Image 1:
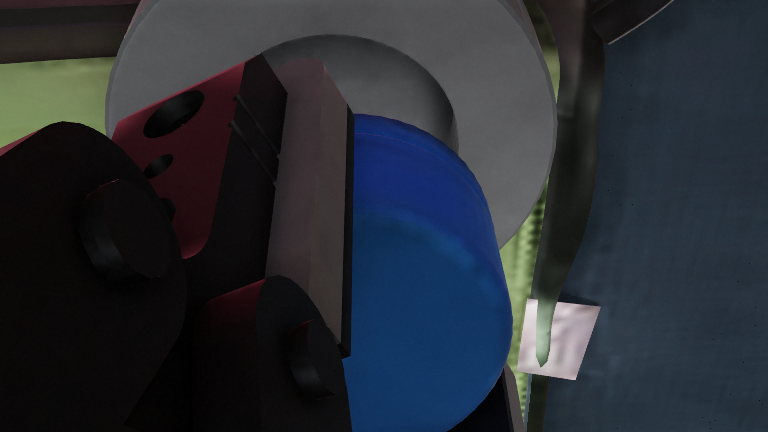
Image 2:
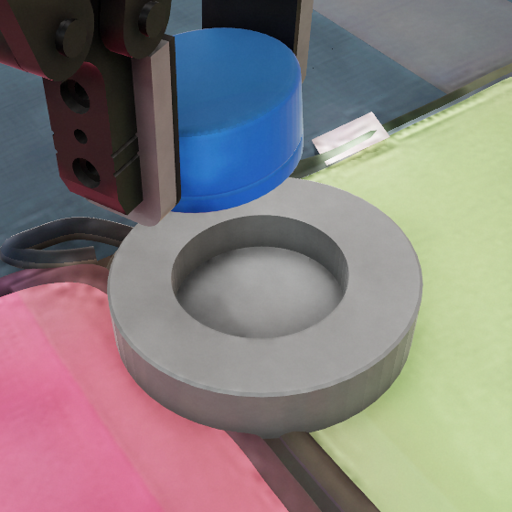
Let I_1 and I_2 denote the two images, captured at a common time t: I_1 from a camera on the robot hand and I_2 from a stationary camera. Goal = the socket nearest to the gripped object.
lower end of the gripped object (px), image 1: (333, 246)
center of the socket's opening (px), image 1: (333, 150)
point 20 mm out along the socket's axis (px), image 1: (330, 222)
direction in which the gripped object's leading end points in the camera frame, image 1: [-0.08, -0.60, 0.80]
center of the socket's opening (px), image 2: (257, 272)
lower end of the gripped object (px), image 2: (204, 156)
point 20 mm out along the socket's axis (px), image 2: (258, 212)
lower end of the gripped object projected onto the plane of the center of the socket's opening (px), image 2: (211, 289)
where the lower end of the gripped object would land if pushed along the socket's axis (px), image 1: (338, 84)

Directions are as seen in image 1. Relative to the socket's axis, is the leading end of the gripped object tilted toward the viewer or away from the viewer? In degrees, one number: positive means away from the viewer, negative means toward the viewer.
1

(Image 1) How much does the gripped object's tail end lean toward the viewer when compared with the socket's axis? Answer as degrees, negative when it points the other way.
1

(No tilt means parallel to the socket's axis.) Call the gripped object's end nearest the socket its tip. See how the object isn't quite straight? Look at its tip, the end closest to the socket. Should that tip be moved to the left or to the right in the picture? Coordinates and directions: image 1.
Right

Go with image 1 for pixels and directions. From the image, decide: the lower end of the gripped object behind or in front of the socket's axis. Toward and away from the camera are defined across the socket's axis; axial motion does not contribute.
in front

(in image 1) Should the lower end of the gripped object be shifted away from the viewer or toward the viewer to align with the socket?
away
